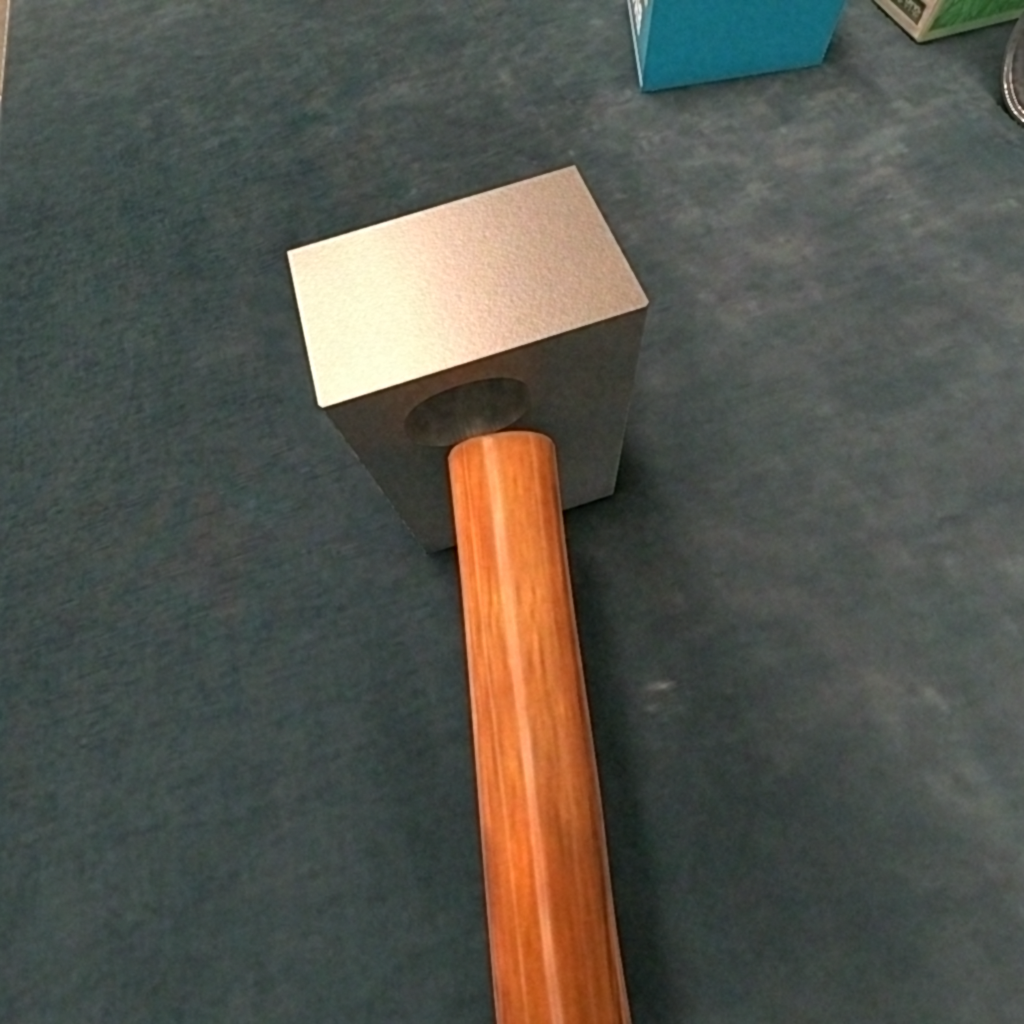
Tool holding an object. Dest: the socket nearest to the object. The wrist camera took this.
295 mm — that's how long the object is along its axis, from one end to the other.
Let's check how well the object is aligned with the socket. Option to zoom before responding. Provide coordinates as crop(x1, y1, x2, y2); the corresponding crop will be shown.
crop(140, 260, 730, 850)
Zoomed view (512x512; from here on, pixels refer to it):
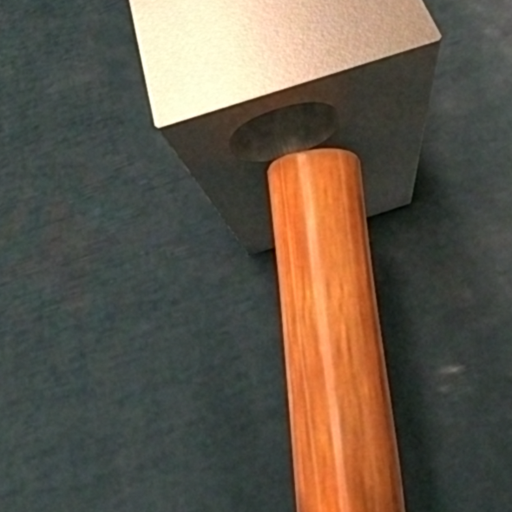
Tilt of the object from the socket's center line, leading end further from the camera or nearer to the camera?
nearer
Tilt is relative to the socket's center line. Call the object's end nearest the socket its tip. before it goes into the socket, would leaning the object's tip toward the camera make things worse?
yes
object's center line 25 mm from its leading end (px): (322, 239)
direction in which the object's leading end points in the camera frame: [-0.12, -0.94, 0.33]
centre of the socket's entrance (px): (285, 133)
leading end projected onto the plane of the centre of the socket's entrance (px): (306, 145)
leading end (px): (313, 162)
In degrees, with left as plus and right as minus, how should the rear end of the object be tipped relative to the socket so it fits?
-11°
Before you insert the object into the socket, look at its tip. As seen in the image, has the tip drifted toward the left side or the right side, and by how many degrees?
The right side, 11 degrees
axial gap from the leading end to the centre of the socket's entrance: 6.6 mm
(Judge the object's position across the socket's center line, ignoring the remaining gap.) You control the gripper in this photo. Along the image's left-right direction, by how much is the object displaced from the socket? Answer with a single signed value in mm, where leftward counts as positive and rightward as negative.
-5.1 mm
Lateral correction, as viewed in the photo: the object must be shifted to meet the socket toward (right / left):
Left
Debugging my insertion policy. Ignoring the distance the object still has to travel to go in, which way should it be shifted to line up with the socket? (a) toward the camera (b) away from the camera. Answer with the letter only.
a
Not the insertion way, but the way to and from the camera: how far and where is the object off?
9.8 mm too far from the camera
